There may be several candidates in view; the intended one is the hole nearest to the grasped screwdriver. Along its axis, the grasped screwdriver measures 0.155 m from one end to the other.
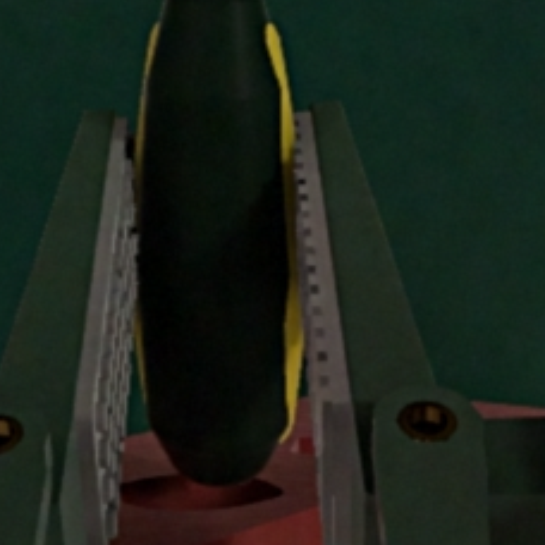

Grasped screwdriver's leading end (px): (220, 472)
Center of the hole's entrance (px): (194, 490)
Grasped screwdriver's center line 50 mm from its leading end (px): (217, 167)
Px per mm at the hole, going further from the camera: 1.5
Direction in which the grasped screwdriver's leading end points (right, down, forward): [0.01, 0.98, 0.19]
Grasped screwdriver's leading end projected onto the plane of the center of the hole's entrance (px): (220, 487)
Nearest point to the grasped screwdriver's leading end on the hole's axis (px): (194, 474)
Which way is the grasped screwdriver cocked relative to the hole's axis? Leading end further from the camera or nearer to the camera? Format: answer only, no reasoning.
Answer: Further
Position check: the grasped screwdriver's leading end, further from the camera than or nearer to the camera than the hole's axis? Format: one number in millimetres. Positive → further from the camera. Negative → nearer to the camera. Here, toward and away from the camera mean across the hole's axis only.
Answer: 1.7
